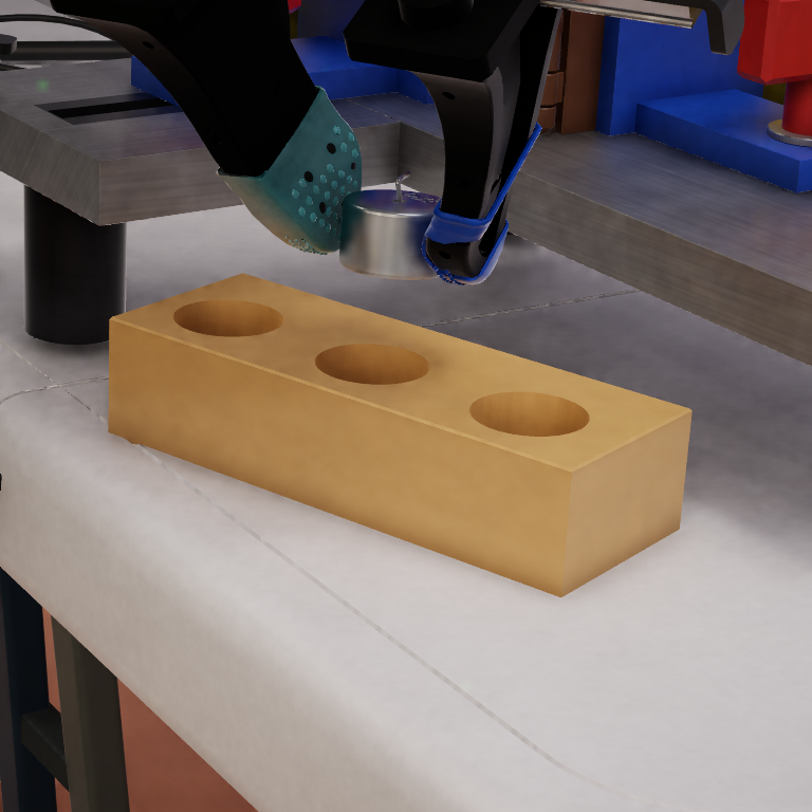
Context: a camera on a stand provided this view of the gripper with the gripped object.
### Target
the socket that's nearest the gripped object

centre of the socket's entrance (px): (372, 363)
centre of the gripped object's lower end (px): (394, 266)
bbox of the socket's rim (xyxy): [314, 343, 429, 384]
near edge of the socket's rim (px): (371, 384)
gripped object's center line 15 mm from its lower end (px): (399, 199)
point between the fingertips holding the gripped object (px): (401, 252)
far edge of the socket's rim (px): (373, 344)
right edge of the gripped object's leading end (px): (450, 271)
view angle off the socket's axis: 70°
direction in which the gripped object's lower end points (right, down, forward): [-0.08, 0.96, 0.28]
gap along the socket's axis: 2.24 cm
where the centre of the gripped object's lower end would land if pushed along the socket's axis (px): (389, 362)
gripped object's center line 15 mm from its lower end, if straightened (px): (398, 201)
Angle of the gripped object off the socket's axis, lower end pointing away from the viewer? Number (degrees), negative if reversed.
-5
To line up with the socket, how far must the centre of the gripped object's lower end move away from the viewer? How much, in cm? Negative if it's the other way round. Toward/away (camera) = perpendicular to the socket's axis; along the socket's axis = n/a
-0.14
